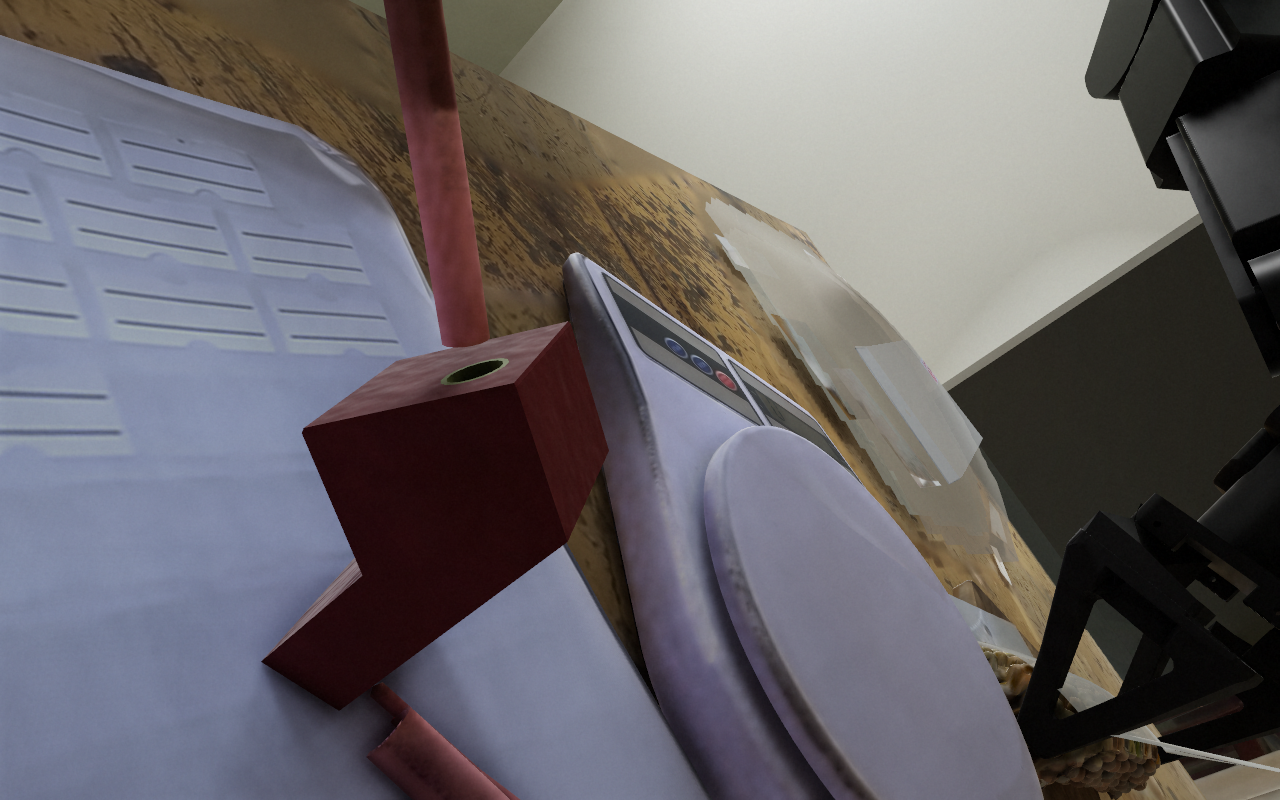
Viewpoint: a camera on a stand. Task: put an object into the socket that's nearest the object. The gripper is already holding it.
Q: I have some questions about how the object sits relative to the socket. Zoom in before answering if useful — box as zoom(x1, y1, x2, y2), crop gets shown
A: zoom(330, 190, 600, 460)
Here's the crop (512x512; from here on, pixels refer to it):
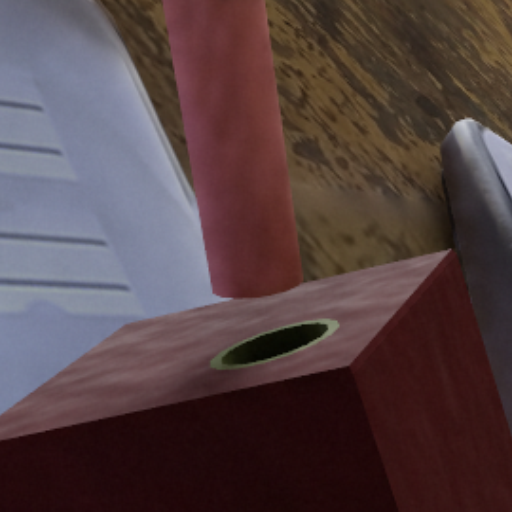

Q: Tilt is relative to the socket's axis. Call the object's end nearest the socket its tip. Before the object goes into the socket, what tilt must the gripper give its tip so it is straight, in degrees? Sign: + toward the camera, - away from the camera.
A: +6°

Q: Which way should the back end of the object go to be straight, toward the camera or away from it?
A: Away from the camera, by 6°.

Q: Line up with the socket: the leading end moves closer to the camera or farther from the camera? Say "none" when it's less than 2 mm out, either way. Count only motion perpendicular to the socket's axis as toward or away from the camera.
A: Closer

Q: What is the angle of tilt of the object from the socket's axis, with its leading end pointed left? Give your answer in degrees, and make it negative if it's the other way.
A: 10

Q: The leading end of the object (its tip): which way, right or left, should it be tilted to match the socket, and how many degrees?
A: Right, 10°
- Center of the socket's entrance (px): (274, 343)
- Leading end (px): (260, 297)
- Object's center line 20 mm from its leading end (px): (217, 25)
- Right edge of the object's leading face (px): (305, 290)
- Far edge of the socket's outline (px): (270, 332)
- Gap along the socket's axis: 3.0 mm
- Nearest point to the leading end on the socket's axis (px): (261, 305)
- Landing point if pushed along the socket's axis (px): (272, 334)
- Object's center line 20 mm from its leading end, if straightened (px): (168, 32)
